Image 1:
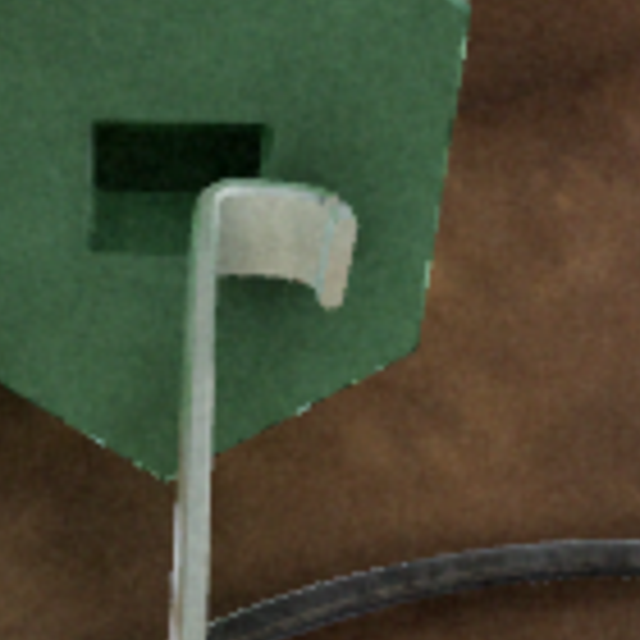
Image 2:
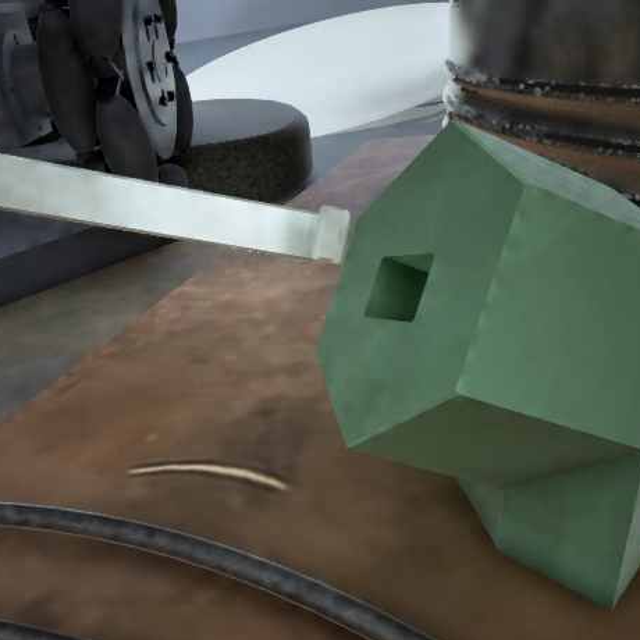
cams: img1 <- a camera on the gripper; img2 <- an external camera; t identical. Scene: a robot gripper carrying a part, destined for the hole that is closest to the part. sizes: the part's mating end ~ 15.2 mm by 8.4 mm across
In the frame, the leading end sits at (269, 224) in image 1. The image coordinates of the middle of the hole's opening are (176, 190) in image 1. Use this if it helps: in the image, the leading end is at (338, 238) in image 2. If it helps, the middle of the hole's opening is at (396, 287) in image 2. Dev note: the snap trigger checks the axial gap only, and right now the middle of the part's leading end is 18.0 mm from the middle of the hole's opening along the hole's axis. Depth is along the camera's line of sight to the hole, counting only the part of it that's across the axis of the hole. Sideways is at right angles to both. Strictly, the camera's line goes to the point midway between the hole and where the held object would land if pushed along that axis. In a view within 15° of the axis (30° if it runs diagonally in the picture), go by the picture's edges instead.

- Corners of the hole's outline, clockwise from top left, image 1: (84, 120), (273, 123), (263, 256), (85, 253)
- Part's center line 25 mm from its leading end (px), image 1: (270, 377)
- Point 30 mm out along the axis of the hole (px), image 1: (174, 307)
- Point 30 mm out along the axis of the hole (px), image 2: (253, 237)
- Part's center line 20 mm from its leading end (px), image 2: (225, 218)
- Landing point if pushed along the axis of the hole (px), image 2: (427, 270)
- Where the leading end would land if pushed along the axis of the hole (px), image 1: (263, 158)
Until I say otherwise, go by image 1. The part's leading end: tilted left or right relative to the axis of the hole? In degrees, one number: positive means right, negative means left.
+1.8
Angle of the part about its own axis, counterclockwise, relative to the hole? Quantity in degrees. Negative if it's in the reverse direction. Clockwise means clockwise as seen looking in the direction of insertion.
-3.3
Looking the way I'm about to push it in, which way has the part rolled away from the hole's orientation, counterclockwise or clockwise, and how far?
Clockwise, 3.3°.
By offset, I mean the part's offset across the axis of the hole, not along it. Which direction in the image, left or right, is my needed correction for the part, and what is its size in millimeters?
Left, 9.2 mm
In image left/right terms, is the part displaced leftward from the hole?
No
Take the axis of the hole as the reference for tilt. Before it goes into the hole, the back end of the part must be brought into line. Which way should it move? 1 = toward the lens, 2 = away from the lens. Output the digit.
1
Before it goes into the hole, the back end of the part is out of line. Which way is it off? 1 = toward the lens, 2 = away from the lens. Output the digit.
2
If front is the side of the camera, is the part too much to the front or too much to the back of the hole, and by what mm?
Too much to the front, 2.2 mm.
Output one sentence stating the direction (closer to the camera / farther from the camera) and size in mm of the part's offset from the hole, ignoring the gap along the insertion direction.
The part is 2.2 mm closer to the camera.
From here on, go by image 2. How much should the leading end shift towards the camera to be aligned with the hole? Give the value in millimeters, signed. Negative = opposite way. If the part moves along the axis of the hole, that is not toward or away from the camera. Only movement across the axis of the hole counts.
-8.3
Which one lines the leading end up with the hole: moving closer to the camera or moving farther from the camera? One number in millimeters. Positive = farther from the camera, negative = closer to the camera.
+8.3
